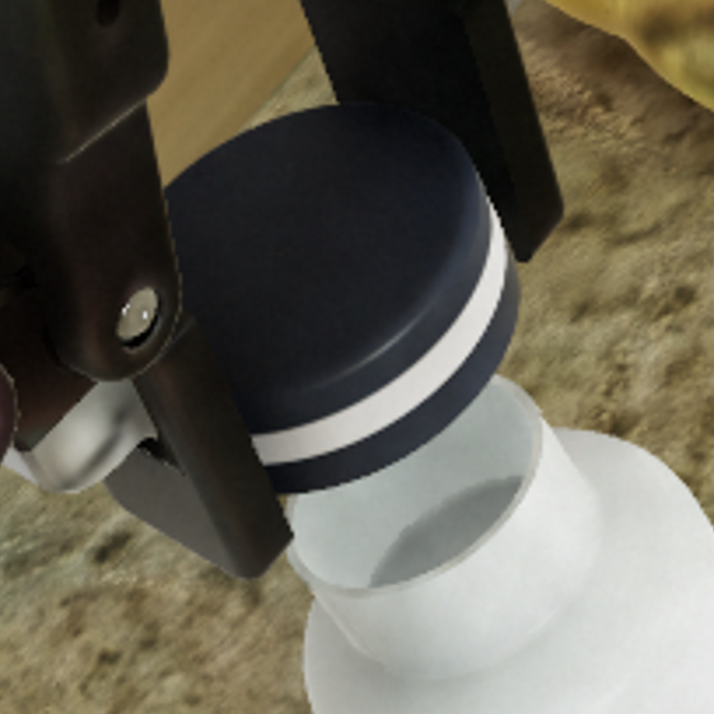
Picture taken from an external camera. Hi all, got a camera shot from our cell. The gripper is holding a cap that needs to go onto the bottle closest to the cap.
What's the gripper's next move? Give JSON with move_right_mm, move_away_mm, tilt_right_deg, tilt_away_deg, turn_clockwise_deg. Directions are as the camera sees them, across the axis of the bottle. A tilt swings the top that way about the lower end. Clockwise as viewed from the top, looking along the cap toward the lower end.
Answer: {"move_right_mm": -1.8, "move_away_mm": 2.7, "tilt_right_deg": -5, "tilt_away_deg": 7, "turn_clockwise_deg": 0}
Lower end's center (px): (332, 342)
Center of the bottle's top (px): (409, 481)
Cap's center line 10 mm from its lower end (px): (296, 275)
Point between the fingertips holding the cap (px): (338, 372)
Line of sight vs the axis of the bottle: 50°
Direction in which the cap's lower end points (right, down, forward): [0.42, 0.53, 0.73]
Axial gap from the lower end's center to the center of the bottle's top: 23 mm
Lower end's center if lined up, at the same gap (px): (308, 340)
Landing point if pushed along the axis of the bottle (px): (432, 484)
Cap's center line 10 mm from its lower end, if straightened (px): (284, 274)
